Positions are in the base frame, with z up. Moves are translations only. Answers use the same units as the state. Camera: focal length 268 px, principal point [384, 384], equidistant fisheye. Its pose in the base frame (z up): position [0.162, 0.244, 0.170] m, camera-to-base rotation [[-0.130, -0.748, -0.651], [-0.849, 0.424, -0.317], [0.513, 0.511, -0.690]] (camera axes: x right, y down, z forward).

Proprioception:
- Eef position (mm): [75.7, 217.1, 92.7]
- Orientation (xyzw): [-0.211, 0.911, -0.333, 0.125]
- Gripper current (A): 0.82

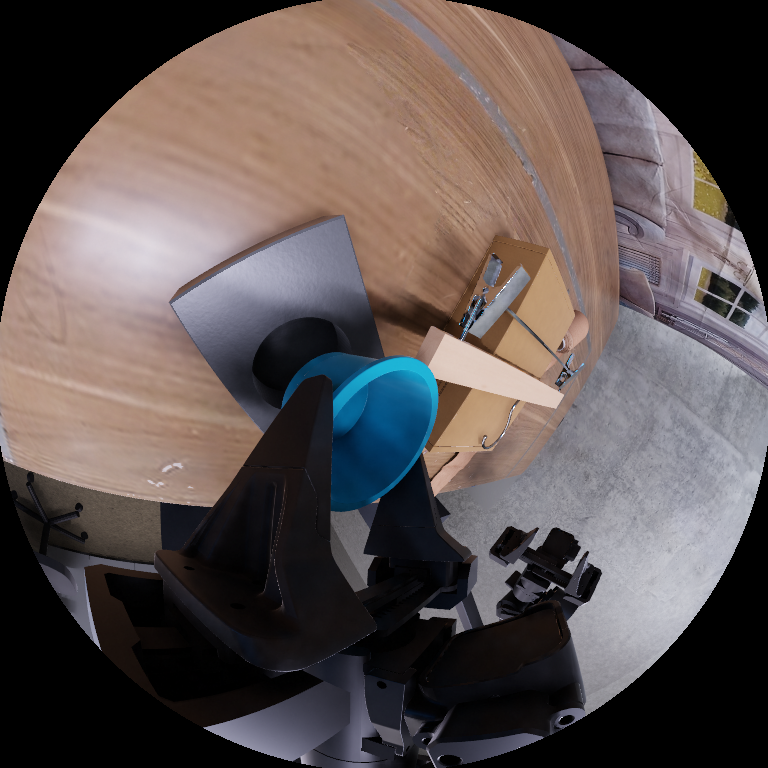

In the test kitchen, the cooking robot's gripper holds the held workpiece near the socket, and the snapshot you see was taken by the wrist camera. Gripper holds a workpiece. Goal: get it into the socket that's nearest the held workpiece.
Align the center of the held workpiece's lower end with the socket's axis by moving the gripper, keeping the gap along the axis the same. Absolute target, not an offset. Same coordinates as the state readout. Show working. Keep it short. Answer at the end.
Now at [75.7, 217.1, 92.7]
Move by [5.5, 2.2, 0.0]
x: 75.7 + 5.5 = 81.2
y: 217.1 + 2.2 = 219.3
z: 92.7 + 0.0 = 92.7
Answer: [81.2, 219.3, 92.7]
